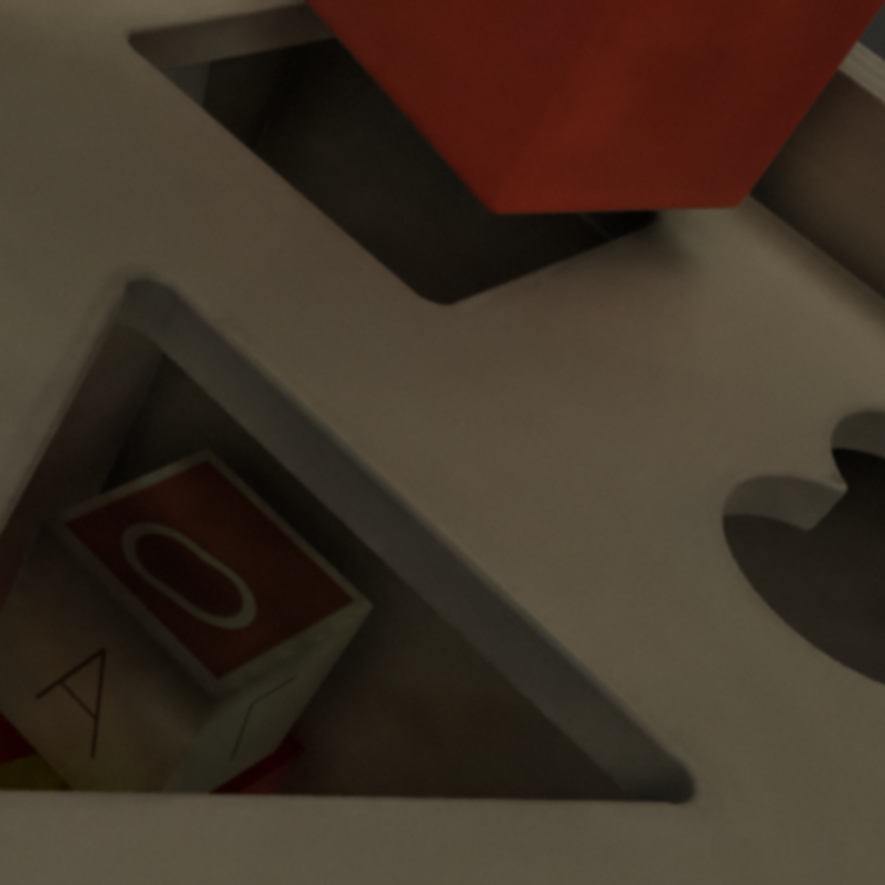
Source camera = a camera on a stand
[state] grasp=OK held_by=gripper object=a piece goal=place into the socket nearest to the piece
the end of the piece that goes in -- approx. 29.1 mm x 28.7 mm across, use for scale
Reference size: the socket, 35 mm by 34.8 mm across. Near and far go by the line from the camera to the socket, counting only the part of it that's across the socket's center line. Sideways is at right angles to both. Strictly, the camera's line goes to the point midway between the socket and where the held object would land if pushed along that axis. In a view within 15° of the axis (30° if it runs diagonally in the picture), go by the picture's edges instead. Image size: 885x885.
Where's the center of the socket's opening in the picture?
(402,131)

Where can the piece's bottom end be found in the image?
(518,106)

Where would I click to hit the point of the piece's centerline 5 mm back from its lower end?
(550,49)

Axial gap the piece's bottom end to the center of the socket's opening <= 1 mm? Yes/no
No

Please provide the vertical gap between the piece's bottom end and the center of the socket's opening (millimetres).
4

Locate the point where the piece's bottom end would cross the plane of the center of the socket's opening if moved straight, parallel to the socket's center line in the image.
(491,152)

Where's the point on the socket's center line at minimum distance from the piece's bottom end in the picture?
(427,82)

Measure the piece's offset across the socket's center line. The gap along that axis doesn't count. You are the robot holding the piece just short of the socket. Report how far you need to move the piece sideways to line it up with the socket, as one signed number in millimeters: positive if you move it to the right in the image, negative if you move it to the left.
-7 mm

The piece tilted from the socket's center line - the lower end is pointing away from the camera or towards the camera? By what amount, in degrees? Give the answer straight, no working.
0 deg

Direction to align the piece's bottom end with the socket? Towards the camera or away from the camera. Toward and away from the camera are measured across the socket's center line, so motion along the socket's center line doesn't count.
Towards

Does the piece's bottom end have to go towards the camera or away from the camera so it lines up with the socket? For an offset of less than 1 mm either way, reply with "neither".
Towards

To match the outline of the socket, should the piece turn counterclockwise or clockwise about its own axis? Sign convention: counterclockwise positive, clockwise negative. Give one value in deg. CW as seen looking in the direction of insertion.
15

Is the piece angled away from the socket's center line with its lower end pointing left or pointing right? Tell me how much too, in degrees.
0 deg

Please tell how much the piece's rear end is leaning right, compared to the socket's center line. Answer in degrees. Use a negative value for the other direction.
0
